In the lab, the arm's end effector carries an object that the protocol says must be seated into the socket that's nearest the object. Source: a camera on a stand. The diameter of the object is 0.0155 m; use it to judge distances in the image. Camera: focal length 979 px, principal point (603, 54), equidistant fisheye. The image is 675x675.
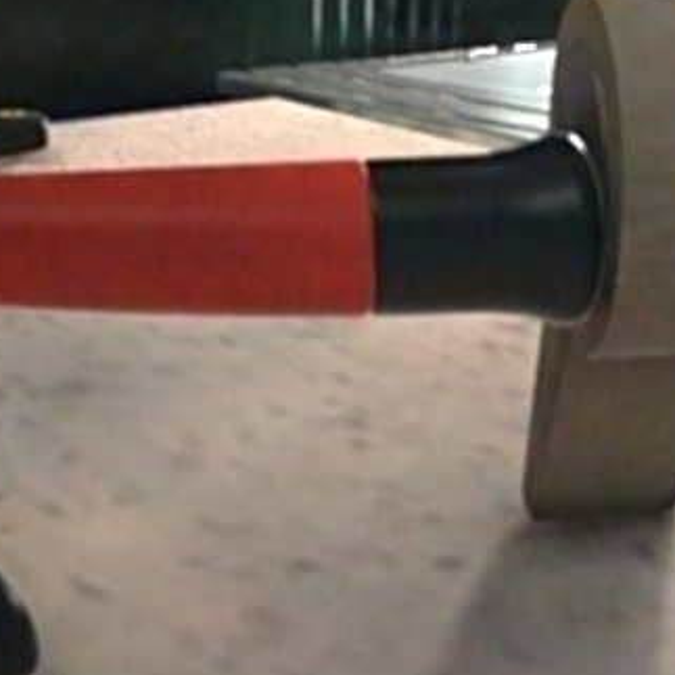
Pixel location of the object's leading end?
(580, 228)
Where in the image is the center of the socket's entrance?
(578, 171)
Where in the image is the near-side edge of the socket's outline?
(604, 167)
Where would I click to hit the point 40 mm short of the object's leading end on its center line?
(67, 241)
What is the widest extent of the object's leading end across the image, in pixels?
191 px
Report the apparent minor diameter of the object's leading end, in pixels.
61 px
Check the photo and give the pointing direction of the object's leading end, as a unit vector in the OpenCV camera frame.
[0.94, 0.00, 0.34]
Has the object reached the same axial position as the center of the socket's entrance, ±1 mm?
yes
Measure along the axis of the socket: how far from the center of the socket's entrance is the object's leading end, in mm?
0.8 mm
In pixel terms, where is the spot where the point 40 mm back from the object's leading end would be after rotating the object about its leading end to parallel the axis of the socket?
(82, 223)
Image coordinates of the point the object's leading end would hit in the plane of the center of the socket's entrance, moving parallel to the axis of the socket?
(590, 227)
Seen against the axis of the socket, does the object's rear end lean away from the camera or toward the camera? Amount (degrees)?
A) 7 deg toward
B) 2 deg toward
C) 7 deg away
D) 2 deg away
A
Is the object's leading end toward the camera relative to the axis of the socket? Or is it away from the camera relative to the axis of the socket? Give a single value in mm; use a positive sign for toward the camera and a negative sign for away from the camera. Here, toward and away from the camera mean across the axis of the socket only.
4.4
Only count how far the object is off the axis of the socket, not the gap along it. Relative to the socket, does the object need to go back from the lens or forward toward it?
Back from the lens, 4.4 mm.
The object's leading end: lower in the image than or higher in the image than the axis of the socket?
lower
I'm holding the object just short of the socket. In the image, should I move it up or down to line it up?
up
